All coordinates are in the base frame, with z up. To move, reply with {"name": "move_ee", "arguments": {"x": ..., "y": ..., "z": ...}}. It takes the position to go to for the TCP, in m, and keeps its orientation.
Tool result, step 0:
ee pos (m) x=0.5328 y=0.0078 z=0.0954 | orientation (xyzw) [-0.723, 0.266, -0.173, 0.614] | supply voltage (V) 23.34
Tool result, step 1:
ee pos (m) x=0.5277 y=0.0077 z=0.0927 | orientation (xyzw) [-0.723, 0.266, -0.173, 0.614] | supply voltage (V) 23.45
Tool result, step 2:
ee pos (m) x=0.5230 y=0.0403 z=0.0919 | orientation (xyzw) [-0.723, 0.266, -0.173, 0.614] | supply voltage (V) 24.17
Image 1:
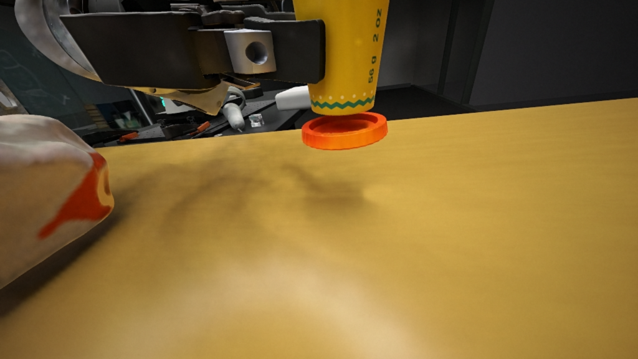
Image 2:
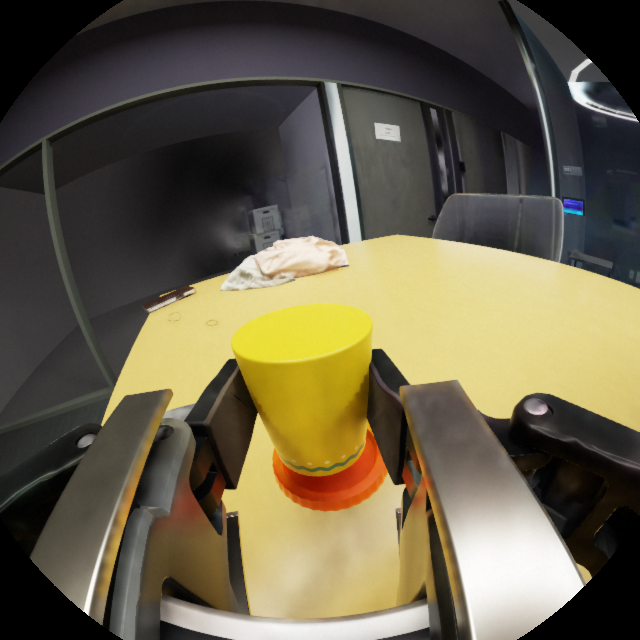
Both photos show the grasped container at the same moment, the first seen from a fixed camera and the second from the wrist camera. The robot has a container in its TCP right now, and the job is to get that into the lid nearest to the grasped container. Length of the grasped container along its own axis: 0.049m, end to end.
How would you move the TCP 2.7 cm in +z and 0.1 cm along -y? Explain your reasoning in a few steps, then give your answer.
Now at x=0.5230 y=0.0403 z=0.0919
Move by x=0.0000 y=-0.0010 z=0.0270
x: 0.5230 + 0.0000 = 0.5230
y: 0.0403 - 0.0010 = 0.0393
z: 0.0919 + 0.0270 = 0.1189
Answer: {"name": "move_ee", "arguments": {"x": 0.5230, "y": 0.0393, "z": 0.1189}}
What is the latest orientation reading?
[-0.723, 0.266, -0.173, 0.614]
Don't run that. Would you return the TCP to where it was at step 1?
{"name": "move_ee", "arguments": {"x": 0.5277, "y": 0.0077, "z": 0.0927}}
